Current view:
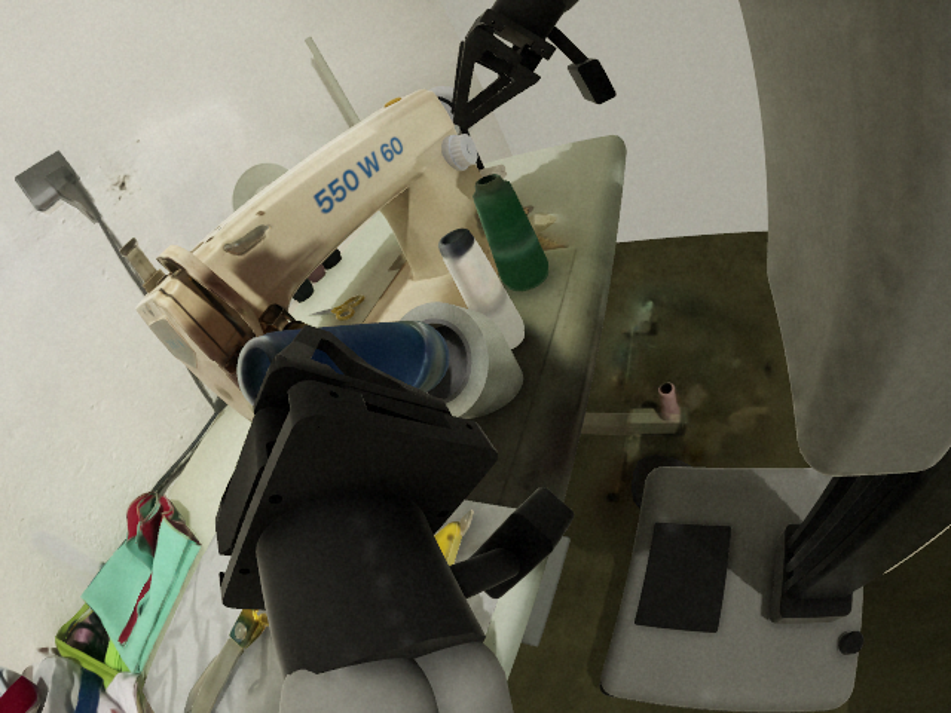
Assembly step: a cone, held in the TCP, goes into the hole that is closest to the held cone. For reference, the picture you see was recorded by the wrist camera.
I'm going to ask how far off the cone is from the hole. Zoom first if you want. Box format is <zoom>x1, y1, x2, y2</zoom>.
<zoom>120, 160, 530, 570</zoom>
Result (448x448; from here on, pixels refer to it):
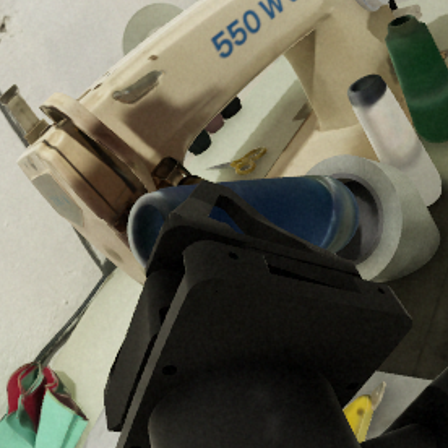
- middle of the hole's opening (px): [340, 220]
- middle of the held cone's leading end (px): [328, 214]
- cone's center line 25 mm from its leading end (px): [308, 216]
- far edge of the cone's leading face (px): [299, 213]
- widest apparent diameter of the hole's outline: 85 px
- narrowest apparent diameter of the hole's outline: 73 px
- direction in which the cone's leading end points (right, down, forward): [0.37, -0.05, 0.93]
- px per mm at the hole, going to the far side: 1.3
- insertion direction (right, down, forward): [0.42, 0.02, 0.91]
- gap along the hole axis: 5 mm
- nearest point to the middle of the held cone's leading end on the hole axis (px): [336, 220]
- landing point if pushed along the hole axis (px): [332, 214]

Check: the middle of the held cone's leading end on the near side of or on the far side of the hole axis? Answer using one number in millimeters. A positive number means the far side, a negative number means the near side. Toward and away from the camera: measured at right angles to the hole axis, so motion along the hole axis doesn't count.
+7

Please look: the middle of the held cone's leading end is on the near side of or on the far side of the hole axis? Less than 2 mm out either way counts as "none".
far side

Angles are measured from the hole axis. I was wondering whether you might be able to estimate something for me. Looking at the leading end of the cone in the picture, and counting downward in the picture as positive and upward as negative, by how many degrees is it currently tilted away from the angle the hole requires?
-4°
